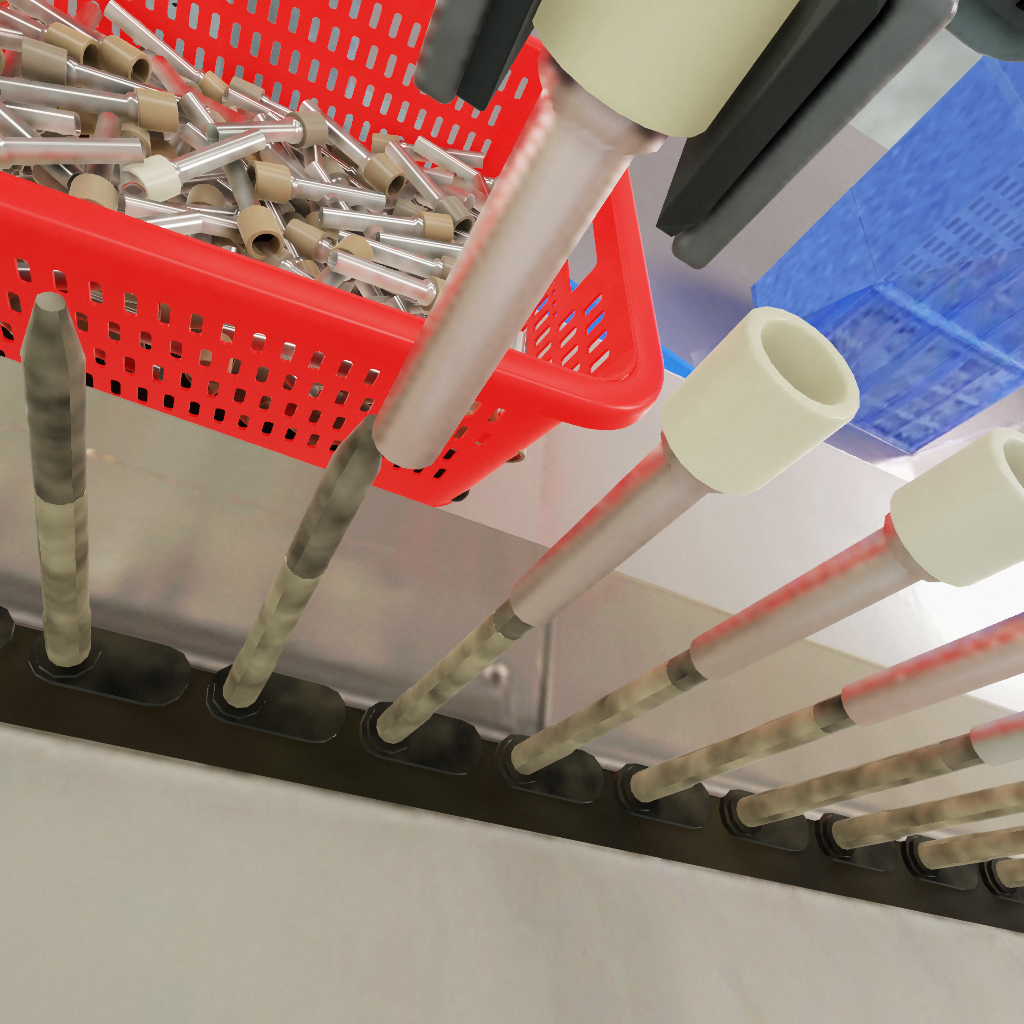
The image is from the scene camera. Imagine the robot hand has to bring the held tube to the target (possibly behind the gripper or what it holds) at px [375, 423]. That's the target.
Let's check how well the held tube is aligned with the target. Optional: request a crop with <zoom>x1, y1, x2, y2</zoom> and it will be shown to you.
<zoom>340, 360, 510, 530</zoom>
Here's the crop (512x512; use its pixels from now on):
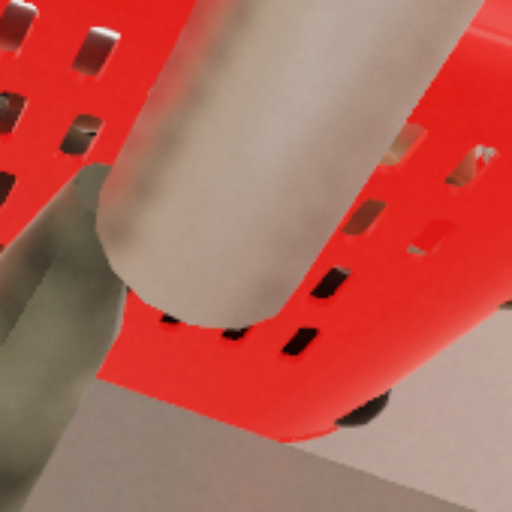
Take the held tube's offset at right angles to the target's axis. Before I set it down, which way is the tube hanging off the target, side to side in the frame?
Right
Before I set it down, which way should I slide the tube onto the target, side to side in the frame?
Left
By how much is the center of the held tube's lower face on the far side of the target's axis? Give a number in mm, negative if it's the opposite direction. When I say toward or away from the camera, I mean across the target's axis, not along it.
-1.7
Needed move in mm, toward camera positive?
-1.7 mm
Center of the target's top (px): [108, 190]
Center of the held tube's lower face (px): [199, 240]
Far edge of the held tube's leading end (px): [235, 170]
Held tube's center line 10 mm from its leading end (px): [263, 130]
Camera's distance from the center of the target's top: 12.7 cm
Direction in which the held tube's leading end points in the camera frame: [-0.44, 0.51, 0.74]
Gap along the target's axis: 2.0 mm
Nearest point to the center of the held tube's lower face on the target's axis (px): [118, 169]
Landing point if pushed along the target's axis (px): [188, 260]
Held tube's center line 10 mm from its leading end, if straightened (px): [262, 131]
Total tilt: 1°
